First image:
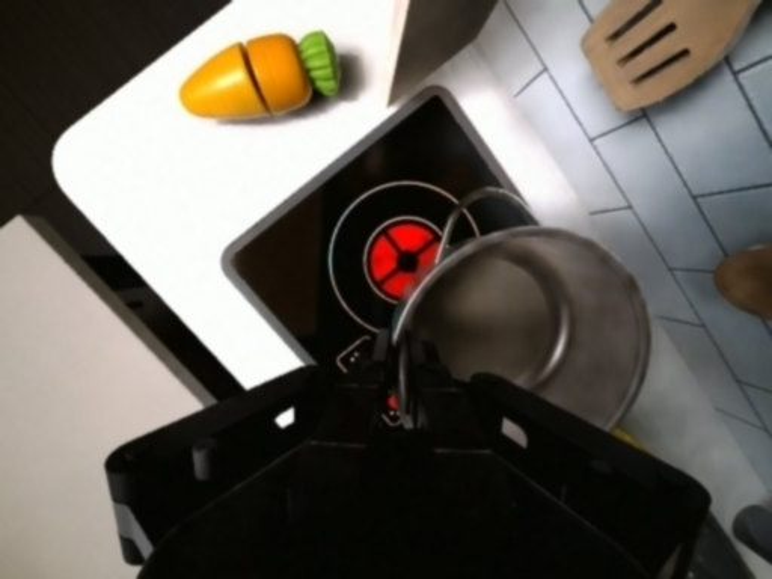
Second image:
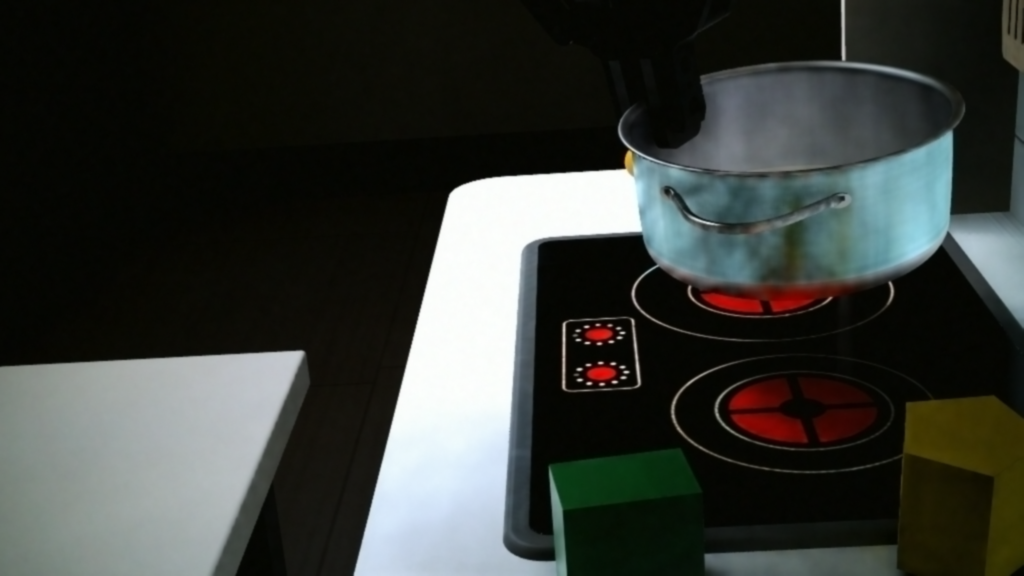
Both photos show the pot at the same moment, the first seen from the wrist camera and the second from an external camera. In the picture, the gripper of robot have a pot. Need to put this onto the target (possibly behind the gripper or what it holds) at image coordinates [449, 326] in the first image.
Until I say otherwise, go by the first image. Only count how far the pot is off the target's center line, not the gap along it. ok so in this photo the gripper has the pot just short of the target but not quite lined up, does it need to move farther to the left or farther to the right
farther to the left
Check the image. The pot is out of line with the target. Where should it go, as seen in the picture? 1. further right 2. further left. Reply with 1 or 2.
2
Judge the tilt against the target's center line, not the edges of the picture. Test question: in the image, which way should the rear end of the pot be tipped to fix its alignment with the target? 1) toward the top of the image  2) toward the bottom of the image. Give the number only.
1
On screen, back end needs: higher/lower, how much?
Higher, 5°
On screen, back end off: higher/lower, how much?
Lower, 5°
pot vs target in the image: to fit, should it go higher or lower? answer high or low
low
